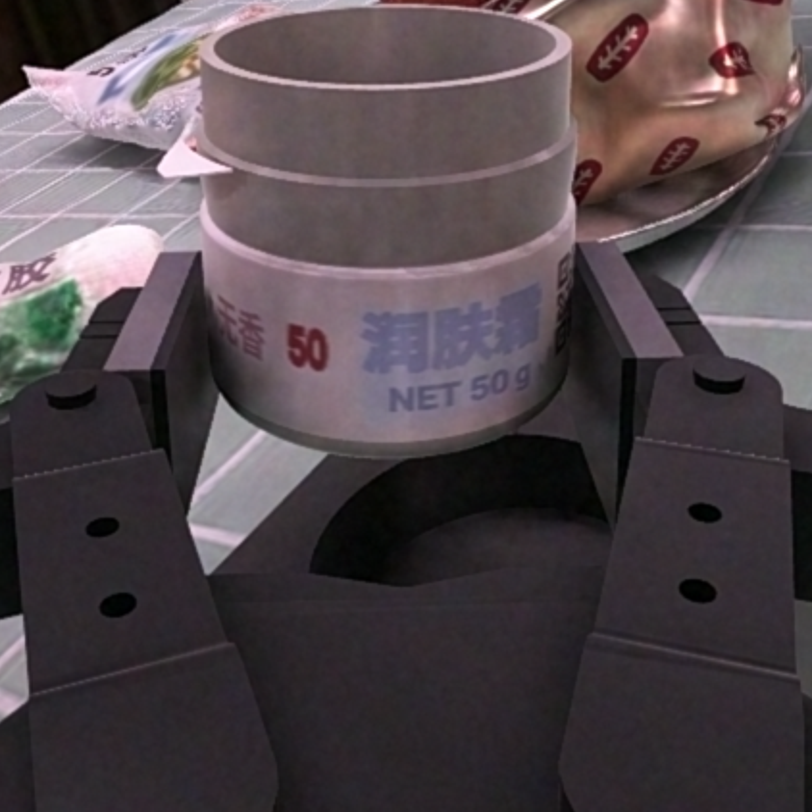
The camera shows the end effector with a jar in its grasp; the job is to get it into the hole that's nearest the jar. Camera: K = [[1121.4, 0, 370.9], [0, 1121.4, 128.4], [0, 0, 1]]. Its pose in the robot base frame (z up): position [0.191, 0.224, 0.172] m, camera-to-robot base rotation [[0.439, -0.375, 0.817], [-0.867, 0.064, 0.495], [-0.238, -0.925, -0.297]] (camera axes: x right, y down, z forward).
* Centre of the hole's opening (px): [479, 540]
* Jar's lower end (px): [389, 368]
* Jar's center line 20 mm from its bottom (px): [387, 233]
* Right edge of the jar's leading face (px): [556, 357]
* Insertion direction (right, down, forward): [0.24, 0.92, 0.30]
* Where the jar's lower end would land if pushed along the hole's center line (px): [437, 545]
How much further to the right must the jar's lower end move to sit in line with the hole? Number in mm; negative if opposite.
6.1
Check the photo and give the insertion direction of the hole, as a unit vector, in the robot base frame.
[0.00, 0.00, -1.00]
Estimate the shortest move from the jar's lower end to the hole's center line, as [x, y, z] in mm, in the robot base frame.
[2.0, -5.9, 0.0]
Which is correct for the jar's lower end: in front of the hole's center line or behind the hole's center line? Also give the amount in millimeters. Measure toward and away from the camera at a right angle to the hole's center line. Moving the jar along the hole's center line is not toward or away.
1.4 mm behind
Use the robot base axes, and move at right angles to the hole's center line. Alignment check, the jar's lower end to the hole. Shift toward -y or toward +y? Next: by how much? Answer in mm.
5.9 mm -y
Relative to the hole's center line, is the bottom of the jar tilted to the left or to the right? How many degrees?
13° left
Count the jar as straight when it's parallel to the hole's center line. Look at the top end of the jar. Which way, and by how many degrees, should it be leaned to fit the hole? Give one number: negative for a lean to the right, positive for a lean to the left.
+13°
